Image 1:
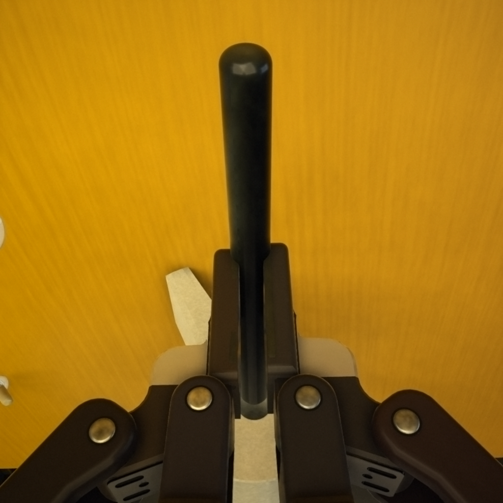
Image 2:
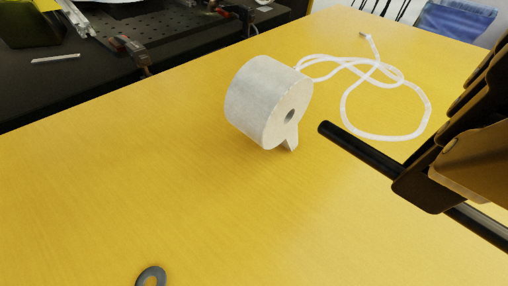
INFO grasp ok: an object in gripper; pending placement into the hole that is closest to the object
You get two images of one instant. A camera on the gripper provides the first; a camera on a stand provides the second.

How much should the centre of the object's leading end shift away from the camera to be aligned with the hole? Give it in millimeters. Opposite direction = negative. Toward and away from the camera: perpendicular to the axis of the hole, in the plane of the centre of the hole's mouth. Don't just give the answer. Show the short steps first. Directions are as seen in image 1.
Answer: Image 1: leading end at [254, 394], hole at [254, 404]
Image 2: leading end at [319, 124], hole at [289, 116]
Let g be the gap along the axis, d the offset away from image 1's camera, and s the offset to the right in image 1
s ≈ 0.1 mm
In image 1 it looks 3.1 mm out along the axis: 0.47 g + 0.88 d = 3.1
In image 2 it looks 19.3 mm out along the axis: 0.94 g + 0.24 d - 0.23 s = 19.3
Solving: g = 22.8 mm, d = -8.6 mm
Answer: 8.6
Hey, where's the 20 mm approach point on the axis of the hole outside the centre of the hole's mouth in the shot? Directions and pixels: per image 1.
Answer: [252, 376]
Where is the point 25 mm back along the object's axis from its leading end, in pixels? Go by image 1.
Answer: [253, 354]
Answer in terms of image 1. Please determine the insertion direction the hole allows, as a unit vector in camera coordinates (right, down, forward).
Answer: [0.03, 0.69, 0.72]
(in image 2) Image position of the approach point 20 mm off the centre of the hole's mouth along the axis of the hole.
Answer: [312, 131]
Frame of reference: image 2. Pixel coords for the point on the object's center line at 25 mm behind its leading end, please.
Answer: [356, 147]
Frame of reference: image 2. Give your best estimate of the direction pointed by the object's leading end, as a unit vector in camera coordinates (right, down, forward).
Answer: [-0.72, -0.57, 0.40]
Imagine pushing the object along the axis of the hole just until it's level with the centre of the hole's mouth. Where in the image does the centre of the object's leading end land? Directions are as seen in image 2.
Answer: [291, 107]
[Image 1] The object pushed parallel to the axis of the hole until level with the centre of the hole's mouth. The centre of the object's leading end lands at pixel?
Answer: [255, 425]
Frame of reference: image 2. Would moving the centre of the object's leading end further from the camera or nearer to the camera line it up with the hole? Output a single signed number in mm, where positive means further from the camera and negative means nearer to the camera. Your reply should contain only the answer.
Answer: 6.1
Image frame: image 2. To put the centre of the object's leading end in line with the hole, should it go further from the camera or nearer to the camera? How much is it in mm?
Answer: 6.1 mm further
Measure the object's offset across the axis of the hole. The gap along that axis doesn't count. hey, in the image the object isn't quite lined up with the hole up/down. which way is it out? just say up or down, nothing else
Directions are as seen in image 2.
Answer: up
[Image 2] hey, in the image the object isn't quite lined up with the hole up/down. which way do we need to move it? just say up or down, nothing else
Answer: down
